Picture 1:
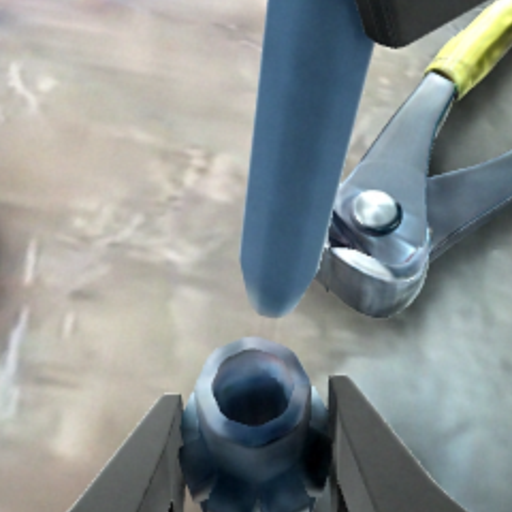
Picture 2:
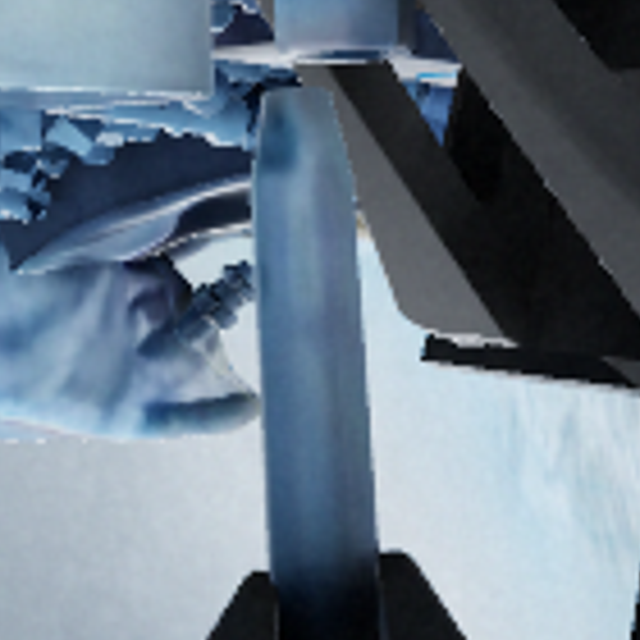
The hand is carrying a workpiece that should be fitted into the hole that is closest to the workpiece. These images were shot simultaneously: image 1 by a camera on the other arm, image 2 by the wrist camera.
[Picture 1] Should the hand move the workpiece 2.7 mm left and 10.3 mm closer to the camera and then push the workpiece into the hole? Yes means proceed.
No. Tilt the workpiece's rear end 6° left and 3° closer to the camera, pivoting on its leading end. Then make that move, and guide it straight in.

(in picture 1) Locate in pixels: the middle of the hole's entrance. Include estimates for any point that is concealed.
(252, 386)

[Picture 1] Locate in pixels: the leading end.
(272, 297)

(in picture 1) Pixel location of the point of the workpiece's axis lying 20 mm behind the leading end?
(290, 195)

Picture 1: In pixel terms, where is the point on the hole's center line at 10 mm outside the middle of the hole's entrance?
(251, 348)

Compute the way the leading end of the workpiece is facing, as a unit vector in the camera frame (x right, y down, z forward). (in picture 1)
[-0.09, 0.72, 0.68]

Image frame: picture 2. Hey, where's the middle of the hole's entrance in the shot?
(345, 55)

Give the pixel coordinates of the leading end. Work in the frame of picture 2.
(296, 93)

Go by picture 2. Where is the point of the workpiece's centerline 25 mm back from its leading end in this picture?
(311, 345)

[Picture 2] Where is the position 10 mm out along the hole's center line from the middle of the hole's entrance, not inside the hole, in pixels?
(348, 146)

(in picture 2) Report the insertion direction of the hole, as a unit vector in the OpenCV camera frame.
[-0.03, -1.00, 0.04]

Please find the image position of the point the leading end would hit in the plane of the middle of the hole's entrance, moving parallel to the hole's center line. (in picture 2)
(294, 46)

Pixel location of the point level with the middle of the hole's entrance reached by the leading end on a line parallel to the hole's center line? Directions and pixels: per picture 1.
(272, 315)
